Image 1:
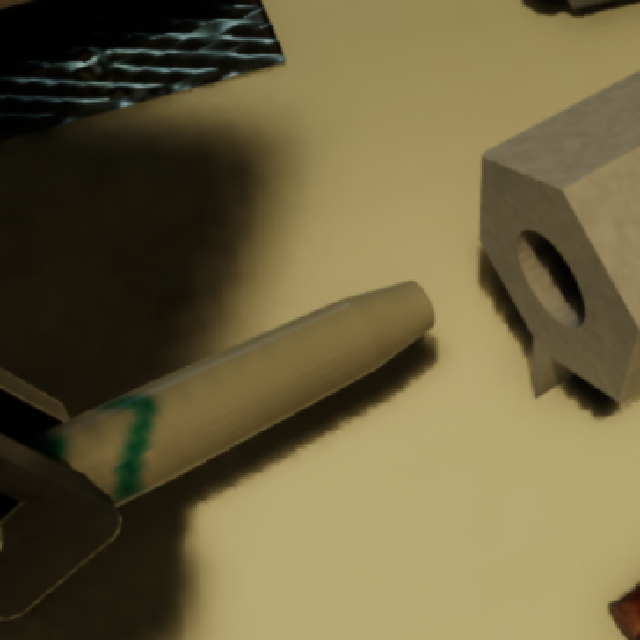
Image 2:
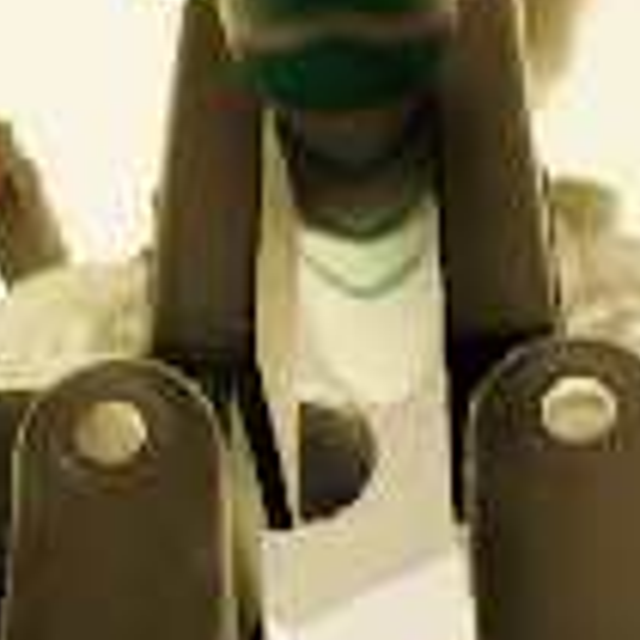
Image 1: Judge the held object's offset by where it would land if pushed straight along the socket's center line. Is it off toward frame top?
Yes

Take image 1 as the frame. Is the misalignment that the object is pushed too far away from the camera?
Yes

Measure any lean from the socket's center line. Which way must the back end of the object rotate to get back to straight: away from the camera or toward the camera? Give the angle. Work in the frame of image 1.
Away from the camera, 3.6°

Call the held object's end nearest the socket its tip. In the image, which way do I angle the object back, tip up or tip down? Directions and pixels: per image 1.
Tip up

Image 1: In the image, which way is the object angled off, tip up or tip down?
Tip down

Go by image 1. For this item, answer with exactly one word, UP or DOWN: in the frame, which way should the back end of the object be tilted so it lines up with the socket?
DOWN
